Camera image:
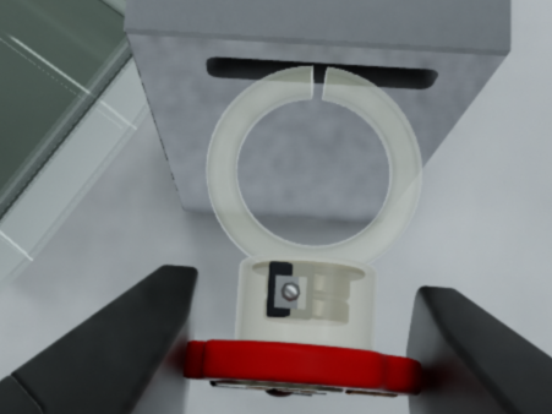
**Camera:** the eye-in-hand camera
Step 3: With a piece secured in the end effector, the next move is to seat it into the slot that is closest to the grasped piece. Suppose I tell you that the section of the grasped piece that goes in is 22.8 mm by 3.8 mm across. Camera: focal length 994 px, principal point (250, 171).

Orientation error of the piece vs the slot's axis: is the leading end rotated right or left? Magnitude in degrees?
0°
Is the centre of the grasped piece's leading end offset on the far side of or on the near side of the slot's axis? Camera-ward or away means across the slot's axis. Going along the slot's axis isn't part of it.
Near side
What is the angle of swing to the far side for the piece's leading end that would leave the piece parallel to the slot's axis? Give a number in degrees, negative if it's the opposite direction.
0
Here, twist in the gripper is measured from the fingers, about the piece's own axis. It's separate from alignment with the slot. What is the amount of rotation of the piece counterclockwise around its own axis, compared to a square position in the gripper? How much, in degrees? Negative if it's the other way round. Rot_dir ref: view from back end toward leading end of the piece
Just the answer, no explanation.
1
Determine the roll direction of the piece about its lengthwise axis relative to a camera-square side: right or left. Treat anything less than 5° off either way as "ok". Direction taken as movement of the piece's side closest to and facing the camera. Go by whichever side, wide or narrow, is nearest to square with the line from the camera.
ok
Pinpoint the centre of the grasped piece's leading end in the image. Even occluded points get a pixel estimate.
(319, 69)
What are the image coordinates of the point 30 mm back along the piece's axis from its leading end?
(304, 348)
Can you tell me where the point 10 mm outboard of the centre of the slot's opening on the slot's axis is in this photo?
(316, 158)
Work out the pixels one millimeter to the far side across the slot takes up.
2.8
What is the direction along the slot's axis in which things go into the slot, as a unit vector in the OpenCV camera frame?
[0.06, -0.97, 0.23]
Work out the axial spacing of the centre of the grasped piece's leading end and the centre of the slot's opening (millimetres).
1.4 mm
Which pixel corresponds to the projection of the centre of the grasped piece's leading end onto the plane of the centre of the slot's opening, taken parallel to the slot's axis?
(319, 57)
